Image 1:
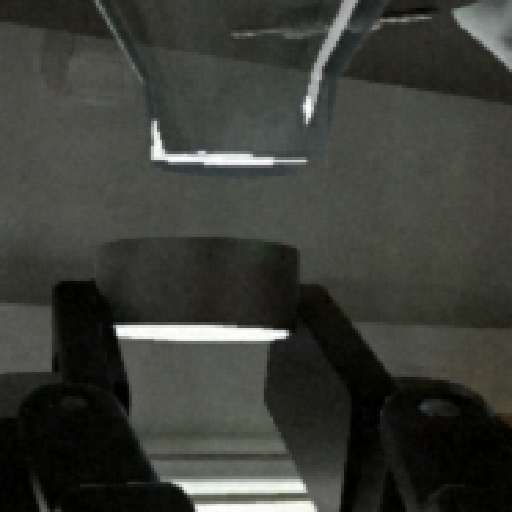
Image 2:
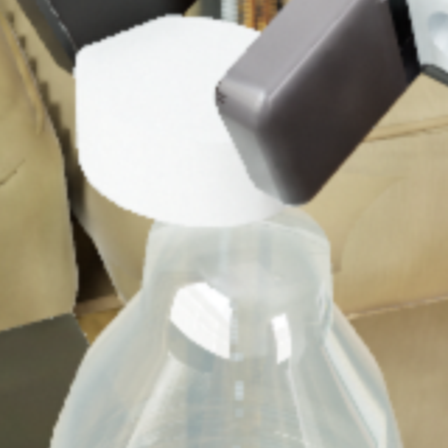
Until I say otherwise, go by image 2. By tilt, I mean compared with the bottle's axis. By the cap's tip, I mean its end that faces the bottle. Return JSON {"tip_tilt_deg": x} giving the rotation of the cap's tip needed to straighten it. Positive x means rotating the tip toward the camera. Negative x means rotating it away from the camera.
{"tip_tilt_deg": -2.2}
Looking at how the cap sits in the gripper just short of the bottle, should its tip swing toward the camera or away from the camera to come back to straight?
Its tip should swing 2.2° away from the camera.
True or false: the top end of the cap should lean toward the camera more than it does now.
True
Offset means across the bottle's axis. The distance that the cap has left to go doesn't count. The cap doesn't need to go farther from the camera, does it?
No, it doesn't.
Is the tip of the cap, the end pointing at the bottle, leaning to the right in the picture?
No
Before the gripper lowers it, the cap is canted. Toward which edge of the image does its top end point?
Right
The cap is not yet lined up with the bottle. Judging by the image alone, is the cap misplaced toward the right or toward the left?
Toward the left
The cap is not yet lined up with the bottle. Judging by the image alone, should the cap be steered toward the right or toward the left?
Toward the right
